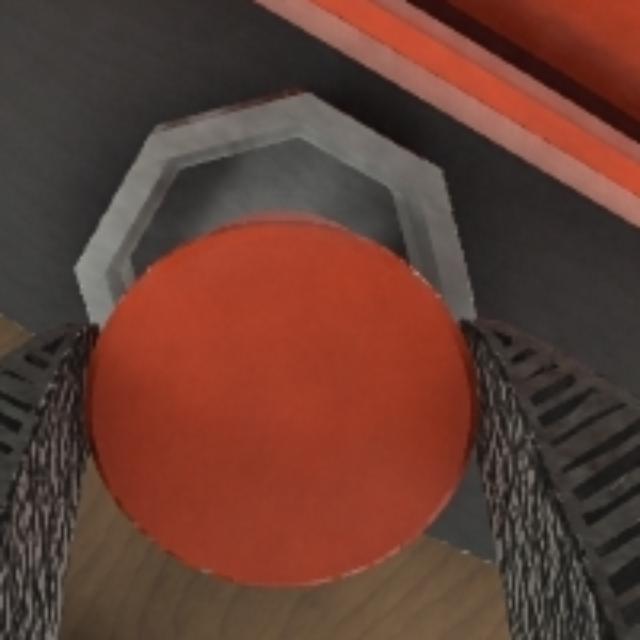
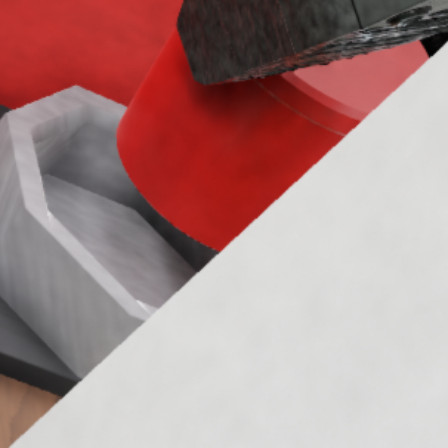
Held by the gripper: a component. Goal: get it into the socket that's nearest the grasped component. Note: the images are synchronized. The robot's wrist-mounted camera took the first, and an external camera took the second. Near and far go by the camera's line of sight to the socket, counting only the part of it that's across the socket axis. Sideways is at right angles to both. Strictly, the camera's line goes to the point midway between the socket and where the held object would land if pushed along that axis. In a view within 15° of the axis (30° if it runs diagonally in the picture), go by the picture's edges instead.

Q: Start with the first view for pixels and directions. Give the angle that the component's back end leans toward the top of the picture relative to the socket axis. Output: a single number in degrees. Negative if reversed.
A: 0
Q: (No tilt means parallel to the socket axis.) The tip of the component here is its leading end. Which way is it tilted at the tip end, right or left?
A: right
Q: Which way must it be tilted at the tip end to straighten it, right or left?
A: left
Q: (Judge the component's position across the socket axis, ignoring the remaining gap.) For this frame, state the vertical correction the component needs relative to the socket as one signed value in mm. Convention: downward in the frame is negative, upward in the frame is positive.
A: +2.0 mm
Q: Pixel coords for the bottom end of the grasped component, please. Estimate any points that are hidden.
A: (280, 328)
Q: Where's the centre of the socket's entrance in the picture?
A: (277, 295)
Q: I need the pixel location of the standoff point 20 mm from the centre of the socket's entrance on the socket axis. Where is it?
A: (286, 334)
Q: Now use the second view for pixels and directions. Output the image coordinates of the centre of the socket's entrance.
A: (160, 218)
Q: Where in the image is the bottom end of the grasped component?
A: (204, 182)
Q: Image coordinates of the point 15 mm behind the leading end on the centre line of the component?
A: (258, 114)
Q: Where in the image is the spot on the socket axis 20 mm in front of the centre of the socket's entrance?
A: (234, 128)
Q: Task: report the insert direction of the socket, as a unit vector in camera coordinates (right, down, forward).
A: [-0.54, 0.69, 0.48]
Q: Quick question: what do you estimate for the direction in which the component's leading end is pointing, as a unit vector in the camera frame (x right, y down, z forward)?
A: [-0.50, 0.69, 0.52]
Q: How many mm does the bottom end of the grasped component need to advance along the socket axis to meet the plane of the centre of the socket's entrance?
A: 10.3 mm
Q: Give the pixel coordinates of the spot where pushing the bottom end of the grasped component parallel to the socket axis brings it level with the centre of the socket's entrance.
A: (167, 227)
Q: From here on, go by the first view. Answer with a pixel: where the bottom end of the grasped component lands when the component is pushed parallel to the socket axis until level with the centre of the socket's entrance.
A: (276, 308)
